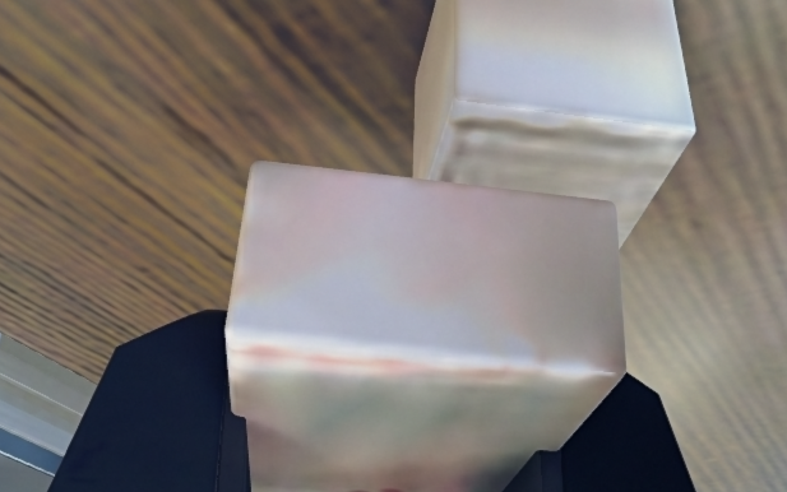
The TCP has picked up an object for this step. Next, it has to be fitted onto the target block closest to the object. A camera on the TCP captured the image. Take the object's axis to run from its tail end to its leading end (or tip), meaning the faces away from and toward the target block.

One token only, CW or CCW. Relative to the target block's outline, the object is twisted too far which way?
CCW
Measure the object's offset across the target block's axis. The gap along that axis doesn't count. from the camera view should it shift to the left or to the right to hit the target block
to the right
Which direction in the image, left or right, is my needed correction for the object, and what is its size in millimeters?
Right, 17 mm
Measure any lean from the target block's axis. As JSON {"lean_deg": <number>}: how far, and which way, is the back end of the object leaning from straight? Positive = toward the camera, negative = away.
{"lean_deg": -4}
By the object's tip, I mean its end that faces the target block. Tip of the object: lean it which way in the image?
Left
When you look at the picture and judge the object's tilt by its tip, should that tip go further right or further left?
The tip should go further left.
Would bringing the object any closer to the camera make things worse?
Yes
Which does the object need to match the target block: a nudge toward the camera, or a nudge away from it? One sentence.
It needs a nudge away from the camera.
